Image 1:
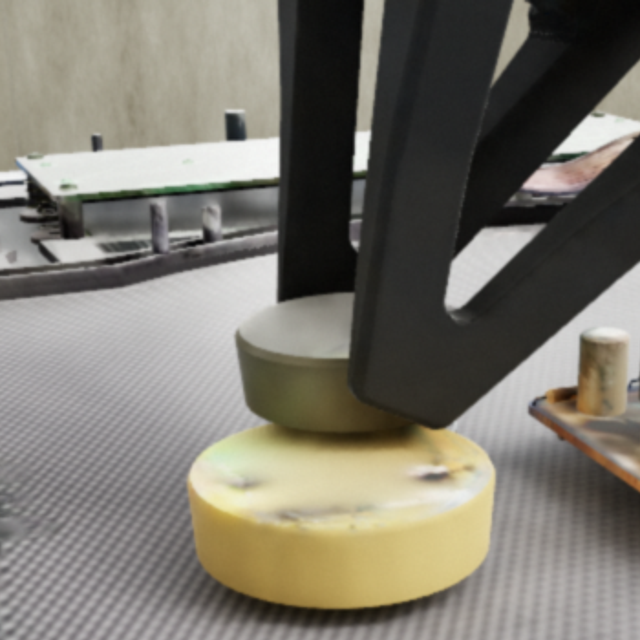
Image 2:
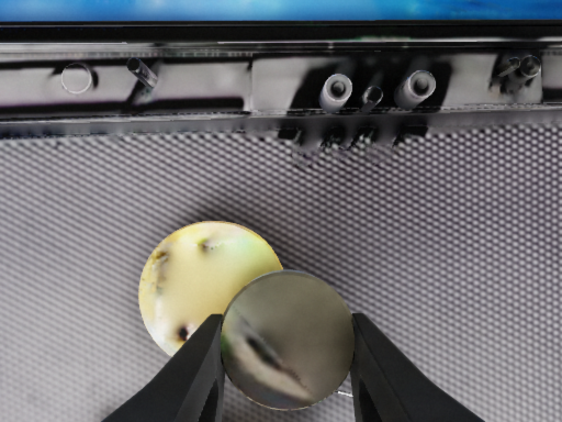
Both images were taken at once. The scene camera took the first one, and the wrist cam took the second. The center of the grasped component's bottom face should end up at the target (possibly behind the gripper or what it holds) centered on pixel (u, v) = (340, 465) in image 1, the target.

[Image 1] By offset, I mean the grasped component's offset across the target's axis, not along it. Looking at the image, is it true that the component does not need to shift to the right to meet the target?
Yes
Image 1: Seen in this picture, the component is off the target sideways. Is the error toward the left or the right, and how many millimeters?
Toward the right, 2.1 mm
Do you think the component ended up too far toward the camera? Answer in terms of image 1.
No
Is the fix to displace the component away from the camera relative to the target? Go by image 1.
No
